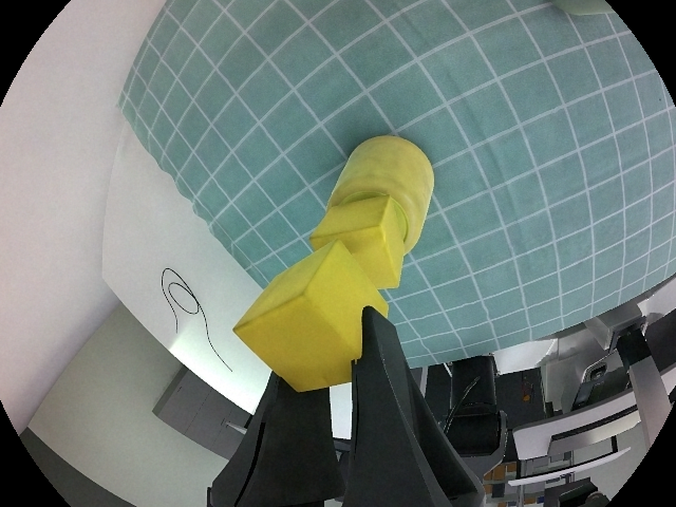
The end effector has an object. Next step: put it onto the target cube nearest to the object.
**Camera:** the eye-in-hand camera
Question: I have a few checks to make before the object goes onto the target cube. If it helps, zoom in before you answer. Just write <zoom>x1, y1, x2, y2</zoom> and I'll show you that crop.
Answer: <zoom>230, 200, 480, 450</zoom>
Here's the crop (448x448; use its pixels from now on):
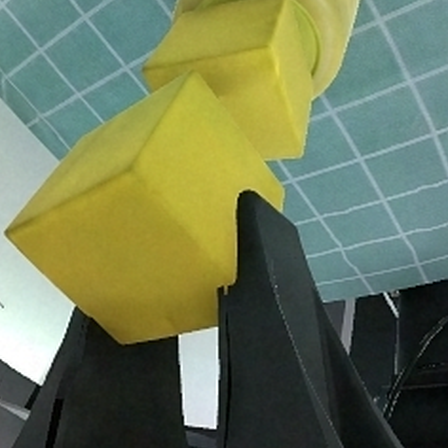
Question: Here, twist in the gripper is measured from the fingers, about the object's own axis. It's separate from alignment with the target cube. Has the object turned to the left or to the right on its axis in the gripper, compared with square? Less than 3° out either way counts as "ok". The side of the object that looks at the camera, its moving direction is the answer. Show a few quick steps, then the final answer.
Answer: Across its leading end, its midline runs from (132, 104) to (223, 215)
Square in the fingers, that would run from (134, 103) to (220, 216)
So it's rolled about 2° to the left
So: ok
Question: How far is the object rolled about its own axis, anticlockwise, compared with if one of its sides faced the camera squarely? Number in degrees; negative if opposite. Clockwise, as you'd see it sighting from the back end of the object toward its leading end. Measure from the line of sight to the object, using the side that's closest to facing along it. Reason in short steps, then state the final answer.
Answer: Across its leading end, its midline runs from (132, 104) to (223, 215)
Square to the camera, that would run from (111, 130) to (248, 195)
So it's rolled about 32° clockwise
So: -32
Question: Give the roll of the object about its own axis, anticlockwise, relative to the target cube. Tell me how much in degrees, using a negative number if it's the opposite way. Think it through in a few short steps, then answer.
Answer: Across its leading end, its midline runs from (132, 104) to (223, 215)
Matched to the target cube, that would run from (153, 96) to (202, 220)
So it's rolled about 18° anticlockwise
So: 18
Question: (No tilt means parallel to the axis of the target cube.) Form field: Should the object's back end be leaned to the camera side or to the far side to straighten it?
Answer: The back end should be leaned 9° to the far side.
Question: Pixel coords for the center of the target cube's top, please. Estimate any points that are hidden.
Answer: (222, 115)
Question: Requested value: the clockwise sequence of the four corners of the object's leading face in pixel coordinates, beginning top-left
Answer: (80, 137), (195, 65), (286, 189), (168, 236)
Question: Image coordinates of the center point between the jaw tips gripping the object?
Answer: (193, 236)
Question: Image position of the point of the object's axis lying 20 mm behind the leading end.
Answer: (151, 222)
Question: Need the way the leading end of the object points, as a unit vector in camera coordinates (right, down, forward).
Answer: [0.24, -0.44, 0.86]
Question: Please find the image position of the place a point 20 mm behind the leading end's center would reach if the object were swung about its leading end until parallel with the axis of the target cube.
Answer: (147, 231)
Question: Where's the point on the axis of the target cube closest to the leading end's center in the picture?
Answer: (199, 170)
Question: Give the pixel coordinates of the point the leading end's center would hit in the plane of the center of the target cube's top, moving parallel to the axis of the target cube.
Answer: (205, 109)
